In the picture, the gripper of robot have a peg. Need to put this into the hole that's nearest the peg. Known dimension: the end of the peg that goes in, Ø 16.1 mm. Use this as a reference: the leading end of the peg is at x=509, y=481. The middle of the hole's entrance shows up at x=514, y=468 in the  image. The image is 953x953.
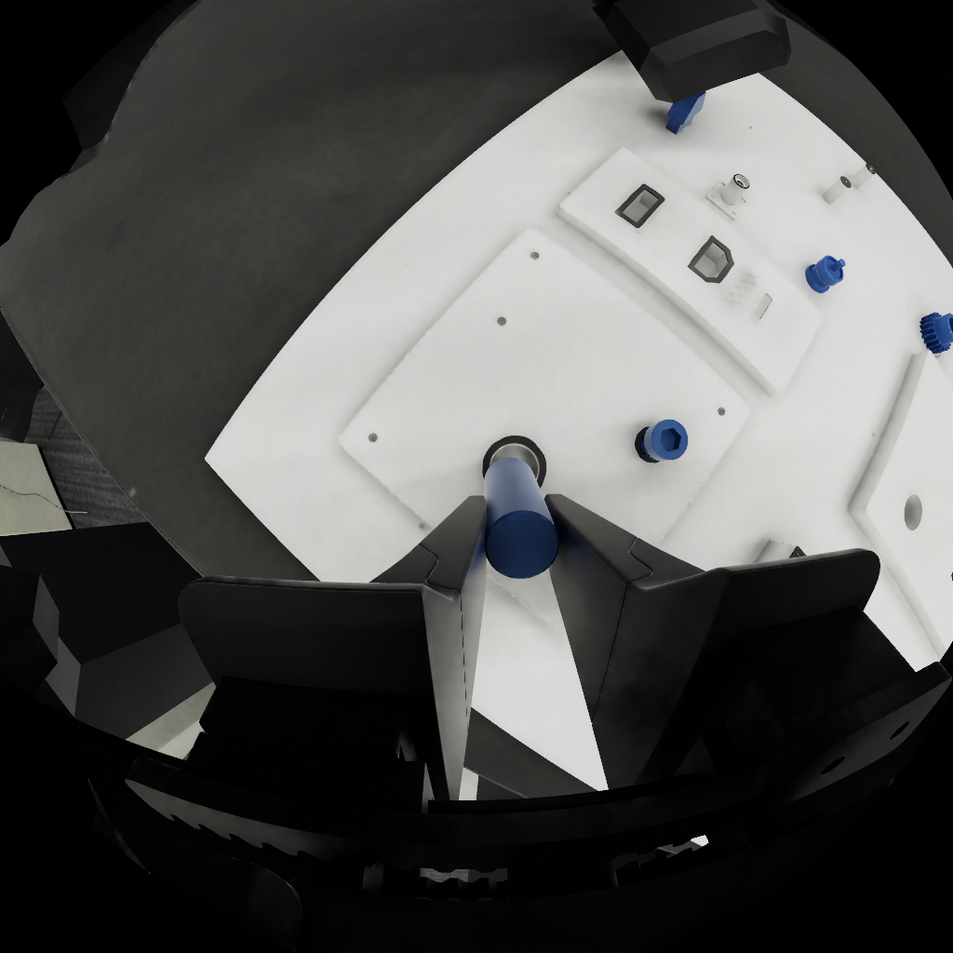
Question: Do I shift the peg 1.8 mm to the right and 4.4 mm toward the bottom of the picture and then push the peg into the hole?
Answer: No. That move goes the wrong way. Tilt the peg's upper end 2° to the left and 16° toward the top of the picture, pivoting on its lower end. Move the peg 1.8 mm to the right and 4.4 mm toward the top of the picture. Then guide it straight in.
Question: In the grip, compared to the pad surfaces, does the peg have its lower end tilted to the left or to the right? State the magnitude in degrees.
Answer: 2° right
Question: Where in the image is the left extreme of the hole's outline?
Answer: x=488, y=468
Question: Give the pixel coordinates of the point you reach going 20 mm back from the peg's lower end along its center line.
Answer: x=513, y=501
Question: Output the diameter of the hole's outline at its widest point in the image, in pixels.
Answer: 51
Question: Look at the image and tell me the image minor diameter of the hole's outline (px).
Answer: 50
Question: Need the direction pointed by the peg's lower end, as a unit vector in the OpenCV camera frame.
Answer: [0.02, -0.26, 0.97]
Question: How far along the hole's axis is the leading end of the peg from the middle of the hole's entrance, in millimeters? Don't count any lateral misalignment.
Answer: Hard to tell when looking along the axis: probably 5 to 21 mm. A side view would help.
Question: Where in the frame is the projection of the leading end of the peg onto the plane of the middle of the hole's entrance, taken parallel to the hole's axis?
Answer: x=509, y=481
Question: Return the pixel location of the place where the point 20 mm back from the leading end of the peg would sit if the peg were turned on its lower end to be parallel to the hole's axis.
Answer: x=510, y=481
